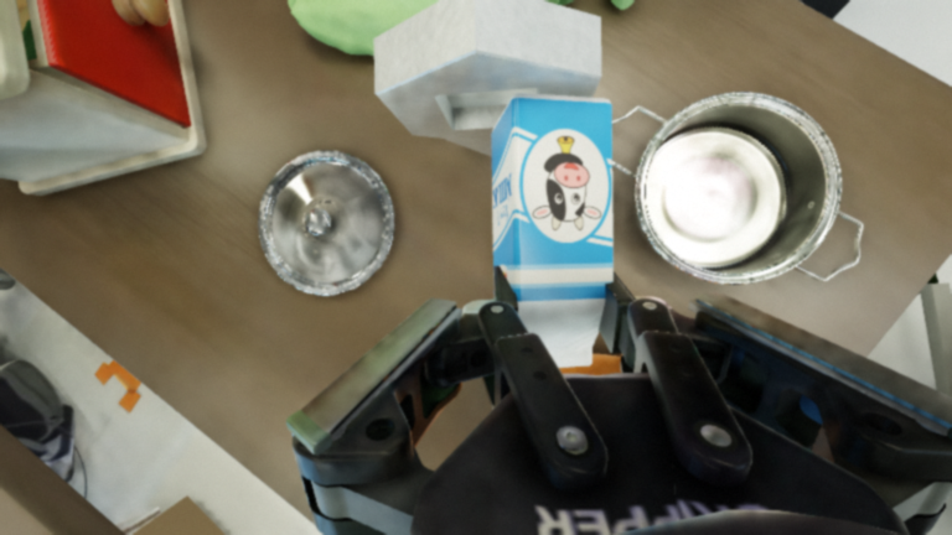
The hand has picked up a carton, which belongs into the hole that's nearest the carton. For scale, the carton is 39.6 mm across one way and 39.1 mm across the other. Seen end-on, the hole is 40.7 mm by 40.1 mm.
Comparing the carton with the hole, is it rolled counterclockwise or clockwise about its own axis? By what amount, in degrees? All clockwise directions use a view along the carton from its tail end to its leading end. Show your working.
Across its leading end, its midline runs from (501, 111) to (589, 116)
Matched to the hole, that would run from (500, 116) to (594, 111)
So it's rolled about 17° clockwise
So: Clockwise, 17 degrees
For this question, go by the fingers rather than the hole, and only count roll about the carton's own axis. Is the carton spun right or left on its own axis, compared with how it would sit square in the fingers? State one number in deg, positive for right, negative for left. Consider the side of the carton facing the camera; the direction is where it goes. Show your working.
Across its leading end, its midline runs from (501, 111) to (589, 116)
Square in the fingers, that would run from (500, 114) to (592, 113)
So it's rolled about 11° right
So: 11
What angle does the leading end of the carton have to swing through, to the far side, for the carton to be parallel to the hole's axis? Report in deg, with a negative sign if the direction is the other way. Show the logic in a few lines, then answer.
If it were straight, the carton would be seen about 70° from end-on
It's seen about 69° from end-on
Its tail end leans 70 - 69 = 1° to the near side, so its leading end points to the far side
So: -1
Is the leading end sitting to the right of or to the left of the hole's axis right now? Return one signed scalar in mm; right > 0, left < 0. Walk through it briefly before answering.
Leading end at (546, 114), hole at (490, 111)
Gap along the axis ≈ 2.8 mm
Pushed straight in, it lands at (546, 107)
Its miss has a component of 56.4 px right
Scale that way ≈ 2.38 px/mm
Offset = 56.4 / 2.38 = 23.7 mm
So: 23.7
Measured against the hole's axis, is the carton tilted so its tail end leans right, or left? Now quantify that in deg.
0 degrees
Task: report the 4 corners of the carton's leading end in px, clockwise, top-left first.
(513, 90), (612, 96), (571, 132), (491, 128)
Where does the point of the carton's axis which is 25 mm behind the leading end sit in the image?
(546, 173)
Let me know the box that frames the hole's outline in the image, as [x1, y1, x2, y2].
[432, 87, 539, 130]
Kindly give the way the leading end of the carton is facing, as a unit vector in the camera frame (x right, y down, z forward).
[-0.01, -1.00, 0.00]
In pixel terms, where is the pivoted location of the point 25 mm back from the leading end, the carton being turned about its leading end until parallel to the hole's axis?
(547, 174)
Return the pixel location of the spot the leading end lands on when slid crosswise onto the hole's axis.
(490, 118)
